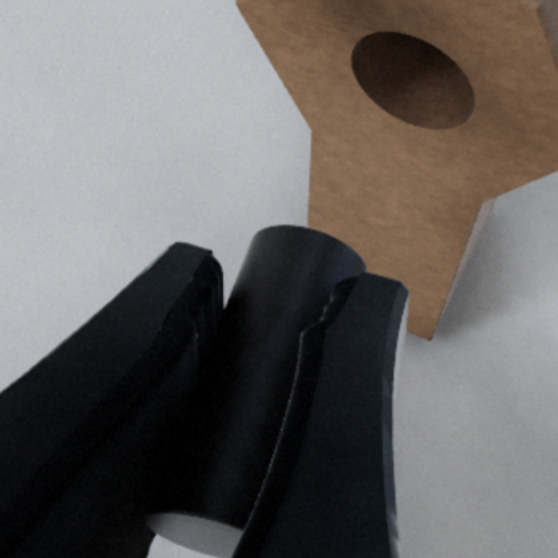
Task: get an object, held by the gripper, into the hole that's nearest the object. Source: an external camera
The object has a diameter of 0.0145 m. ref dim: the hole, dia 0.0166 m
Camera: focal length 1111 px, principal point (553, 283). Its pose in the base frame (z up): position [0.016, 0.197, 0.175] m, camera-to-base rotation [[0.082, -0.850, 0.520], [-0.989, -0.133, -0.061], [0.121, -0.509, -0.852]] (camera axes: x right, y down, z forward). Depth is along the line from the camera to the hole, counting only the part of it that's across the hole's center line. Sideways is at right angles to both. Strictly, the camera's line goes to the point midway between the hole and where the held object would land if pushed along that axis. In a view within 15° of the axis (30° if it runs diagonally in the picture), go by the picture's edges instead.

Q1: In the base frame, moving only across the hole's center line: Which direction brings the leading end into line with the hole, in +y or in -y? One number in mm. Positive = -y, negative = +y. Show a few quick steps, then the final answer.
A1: Move right ≈ 0.5 mm, along [-0.23, -0.92, -0.31]
Move away from the camera ≈ -9.1 mm, along [0.08, 0.30, -0.95]
y: 0.5 × -0.92 + -9.1 × 0.3 = -3.2 mm
So: 3.2
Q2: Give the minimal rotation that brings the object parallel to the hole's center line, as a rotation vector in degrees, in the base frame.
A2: [0, 0, -9]
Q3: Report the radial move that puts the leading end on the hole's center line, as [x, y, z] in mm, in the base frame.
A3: [-0.8, -3.1, 8.5]
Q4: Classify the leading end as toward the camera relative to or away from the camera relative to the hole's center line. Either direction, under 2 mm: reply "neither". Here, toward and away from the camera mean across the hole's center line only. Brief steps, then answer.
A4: Leading end at (310, 258), hole at (412, 82)
Gap along the axis ≈ 23.9 mm
Pushed straight in, it lands at (389, 117)
Its miss has a component of 42.0 px away from the camera
Scale that way ≈ 4.61 px/mm
Offset = 42.0 / 4.61 = 9.1 mm
So: Away
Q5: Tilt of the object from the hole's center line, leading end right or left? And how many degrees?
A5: Left, 8 degrees
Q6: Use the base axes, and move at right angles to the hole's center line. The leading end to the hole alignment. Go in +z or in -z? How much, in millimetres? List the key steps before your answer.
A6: Move right ≈ 0.5 mm, along [-0.23, -0.92, -0.31]
Move away from the camera ≈ -9.1 mm, along [0.08, 0.30, -0.95]
z: 0.5 × -0.31 + -9.1 × -0.95 = 8.5 mm
So: +z, 8.5 mm
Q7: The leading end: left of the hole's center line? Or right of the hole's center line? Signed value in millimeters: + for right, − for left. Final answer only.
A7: -0.5
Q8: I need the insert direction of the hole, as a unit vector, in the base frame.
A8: [0.97, -0.25, 0.00]
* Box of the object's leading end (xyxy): [251, 223, 368, 291]
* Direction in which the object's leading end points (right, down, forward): [0.18, -0.83, 0.52]
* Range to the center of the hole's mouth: 14.3 cm
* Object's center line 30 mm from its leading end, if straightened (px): (188, 477)
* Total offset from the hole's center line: 9.1 mm
